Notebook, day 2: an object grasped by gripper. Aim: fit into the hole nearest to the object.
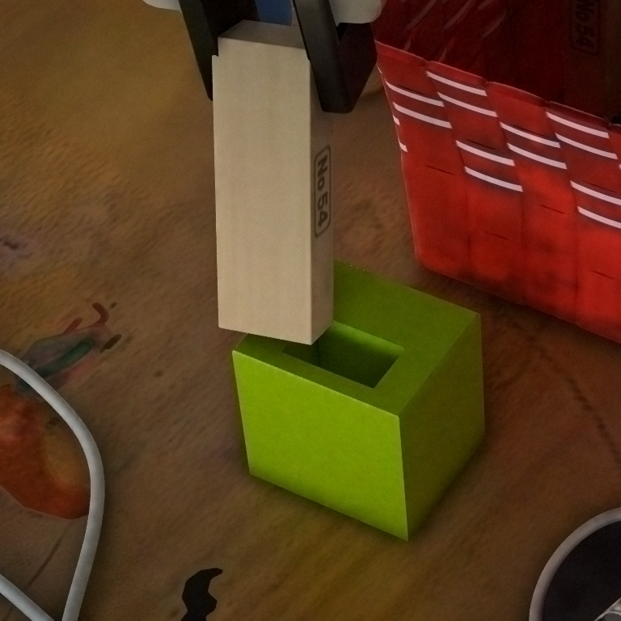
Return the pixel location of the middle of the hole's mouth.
(343, 349)
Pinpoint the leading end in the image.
(276, 325)
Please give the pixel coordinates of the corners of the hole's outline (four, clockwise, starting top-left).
(313, 312), (405, 348), (373, 388), (280, 351)
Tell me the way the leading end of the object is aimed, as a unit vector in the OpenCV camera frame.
[0.01, 0.90, 0.43]
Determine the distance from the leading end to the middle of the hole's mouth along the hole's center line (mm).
6 mm
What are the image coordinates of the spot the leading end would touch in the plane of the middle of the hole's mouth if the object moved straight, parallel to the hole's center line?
(278, 342)
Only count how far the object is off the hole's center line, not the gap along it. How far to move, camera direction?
5 mm toward the camera.
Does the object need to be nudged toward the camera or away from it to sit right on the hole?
Toward it
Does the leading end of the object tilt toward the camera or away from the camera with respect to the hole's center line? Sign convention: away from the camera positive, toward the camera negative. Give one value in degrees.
-19
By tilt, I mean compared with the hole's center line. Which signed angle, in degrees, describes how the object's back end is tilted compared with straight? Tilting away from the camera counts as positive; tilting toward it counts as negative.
+19°
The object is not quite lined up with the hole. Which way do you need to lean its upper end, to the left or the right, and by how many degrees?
To the left, 5°
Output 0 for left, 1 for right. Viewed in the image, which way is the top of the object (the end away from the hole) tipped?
1
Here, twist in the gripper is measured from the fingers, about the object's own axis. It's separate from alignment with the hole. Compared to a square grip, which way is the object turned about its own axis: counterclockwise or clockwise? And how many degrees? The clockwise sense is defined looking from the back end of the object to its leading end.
clockwise, 1°
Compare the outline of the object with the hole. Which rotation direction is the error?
Counterclockwise
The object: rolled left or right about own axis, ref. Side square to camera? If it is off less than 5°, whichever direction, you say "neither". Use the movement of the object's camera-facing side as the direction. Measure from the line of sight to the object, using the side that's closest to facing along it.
left
